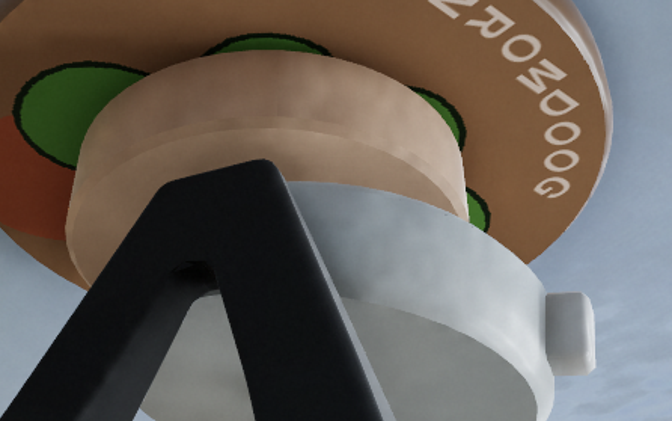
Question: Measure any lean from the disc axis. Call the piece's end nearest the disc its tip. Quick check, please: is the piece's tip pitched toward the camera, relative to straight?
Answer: Yes
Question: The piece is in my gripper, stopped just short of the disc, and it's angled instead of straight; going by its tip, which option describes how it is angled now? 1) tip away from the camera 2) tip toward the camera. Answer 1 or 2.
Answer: 2
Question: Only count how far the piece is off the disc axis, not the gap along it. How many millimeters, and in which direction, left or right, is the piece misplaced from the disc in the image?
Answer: 9.4 mm, right
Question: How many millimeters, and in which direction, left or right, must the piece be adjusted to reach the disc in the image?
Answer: 9.4 mm, left
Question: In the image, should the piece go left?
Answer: Yes
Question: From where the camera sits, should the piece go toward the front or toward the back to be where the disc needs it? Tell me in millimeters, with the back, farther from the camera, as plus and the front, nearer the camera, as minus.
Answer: +4.0 mm
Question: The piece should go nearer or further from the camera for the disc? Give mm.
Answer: Further, 4.0 mm.
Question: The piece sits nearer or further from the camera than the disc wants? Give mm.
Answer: Nearer, 4.0 mm.
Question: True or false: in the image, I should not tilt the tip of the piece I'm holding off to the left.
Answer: False
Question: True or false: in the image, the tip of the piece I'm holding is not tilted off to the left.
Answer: True
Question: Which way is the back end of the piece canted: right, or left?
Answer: It's canted left.
